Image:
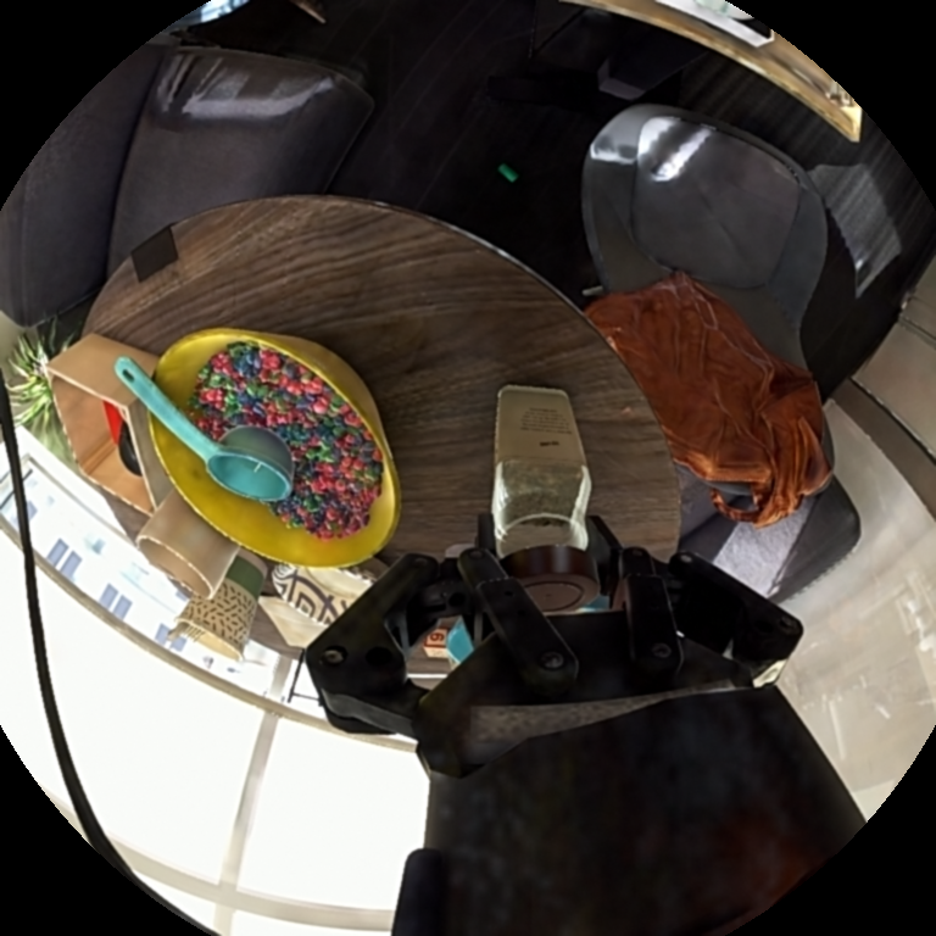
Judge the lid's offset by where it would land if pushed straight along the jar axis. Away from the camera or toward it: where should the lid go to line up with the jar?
Toward it
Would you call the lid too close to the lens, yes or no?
No
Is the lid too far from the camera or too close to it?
Too far from the camera, by 10 mm.
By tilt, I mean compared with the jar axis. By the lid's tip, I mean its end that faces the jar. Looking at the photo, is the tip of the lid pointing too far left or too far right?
It's pointing too far left.
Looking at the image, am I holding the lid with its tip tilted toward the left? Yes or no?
Yes
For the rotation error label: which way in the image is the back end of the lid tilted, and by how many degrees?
Right, 2°
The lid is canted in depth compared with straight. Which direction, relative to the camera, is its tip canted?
Toward the camera
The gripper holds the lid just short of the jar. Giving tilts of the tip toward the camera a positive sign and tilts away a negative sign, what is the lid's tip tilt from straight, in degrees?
+6°
